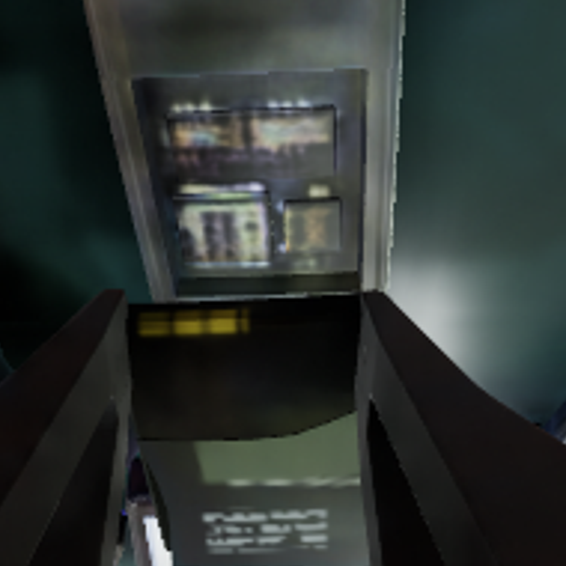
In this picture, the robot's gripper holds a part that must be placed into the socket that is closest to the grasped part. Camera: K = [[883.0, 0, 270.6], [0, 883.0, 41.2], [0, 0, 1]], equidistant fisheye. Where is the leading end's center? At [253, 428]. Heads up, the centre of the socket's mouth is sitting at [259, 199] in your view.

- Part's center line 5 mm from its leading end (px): [253, 452]
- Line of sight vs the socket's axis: 47°
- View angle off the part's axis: 48°
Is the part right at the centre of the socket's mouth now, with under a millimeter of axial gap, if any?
No
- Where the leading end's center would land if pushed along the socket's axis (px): [255, 235]
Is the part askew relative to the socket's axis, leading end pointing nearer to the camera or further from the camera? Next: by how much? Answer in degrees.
Further, 14°
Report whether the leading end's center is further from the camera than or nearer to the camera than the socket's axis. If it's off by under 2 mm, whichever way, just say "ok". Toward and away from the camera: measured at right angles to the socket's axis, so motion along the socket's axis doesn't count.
Further
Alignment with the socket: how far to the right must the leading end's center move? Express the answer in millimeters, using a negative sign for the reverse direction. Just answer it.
1
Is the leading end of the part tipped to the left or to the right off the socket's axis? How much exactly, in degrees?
0°
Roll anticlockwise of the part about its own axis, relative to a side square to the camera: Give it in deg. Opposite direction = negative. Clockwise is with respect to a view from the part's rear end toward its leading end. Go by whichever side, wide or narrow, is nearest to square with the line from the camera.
5
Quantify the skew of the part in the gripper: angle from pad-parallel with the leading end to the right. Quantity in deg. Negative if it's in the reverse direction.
0
